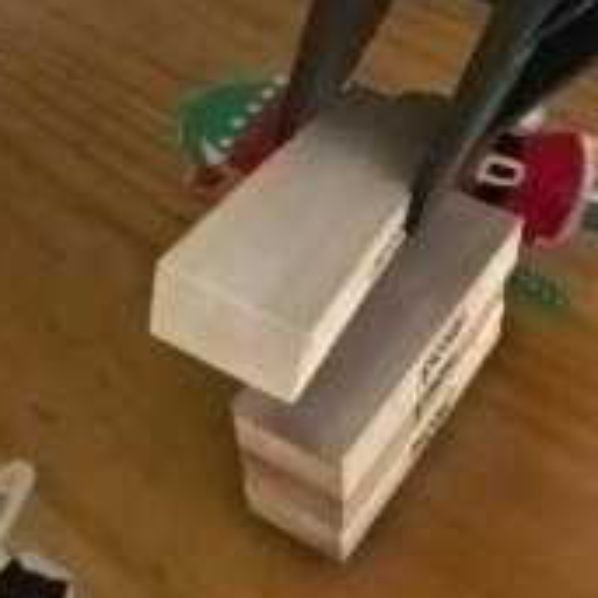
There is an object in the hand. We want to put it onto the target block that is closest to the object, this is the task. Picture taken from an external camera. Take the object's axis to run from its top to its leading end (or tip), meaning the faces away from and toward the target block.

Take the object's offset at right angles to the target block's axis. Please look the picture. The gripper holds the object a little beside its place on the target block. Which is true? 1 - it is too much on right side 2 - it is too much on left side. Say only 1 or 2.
2
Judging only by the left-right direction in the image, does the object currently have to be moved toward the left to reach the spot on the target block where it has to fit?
No
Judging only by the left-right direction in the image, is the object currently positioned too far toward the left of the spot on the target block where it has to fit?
Yes
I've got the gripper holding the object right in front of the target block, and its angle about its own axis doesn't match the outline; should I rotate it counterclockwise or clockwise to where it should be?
Rotate it 10° clockwise.
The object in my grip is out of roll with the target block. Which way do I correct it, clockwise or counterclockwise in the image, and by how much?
Clockwise, by 10°.
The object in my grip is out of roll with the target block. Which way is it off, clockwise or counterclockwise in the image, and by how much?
Counterclockwise, by 10°.
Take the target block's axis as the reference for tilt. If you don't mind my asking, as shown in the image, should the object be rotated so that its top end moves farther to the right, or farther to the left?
Its top end should move 14° farther to the left.
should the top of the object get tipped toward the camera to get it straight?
yes
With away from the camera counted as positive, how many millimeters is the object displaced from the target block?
-6 mm
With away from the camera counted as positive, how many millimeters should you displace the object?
6 mm
